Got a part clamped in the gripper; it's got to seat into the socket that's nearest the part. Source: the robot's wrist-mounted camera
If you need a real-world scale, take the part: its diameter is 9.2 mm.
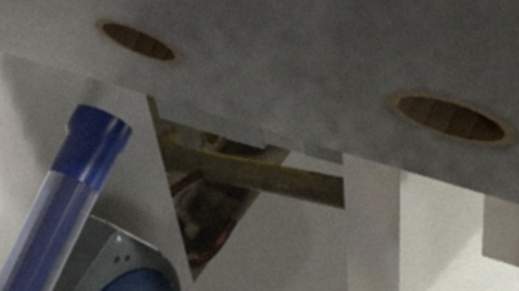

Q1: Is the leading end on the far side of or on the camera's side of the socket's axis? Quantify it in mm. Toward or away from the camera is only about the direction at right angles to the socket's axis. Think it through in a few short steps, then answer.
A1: Leading end at (104, 118), socket at (138, 42)
Gap along the axis ≈ 10.4 mm
Pushed straight in, it lands at (136, 51)
Its miss has a component of 8.8 px away from the camera
Scale that way ≈ 1.86 px/mm
Offset = 8.8 / 1.86 = 4.7 mm
=> 4.7 mm to the far side
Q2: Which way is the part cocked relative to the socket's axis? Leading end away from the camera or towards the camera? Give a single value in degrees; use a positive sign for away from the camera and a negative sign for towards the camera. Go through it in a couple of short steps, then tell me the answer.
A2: If it were straight, the part would be seen about 81° from end-on
It's seen about 77° from end-on
Its tail end leans 81 - 77 = 4° towards the camera, so its leading end points away from the camera
=> 4
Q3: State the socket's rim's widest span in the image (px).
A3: 79
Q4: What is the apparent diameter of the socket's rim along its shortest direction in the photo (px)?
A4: 20
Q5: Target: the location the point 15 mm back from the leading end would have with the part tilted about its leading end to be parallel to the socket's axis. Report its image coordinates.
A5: (58, 215)
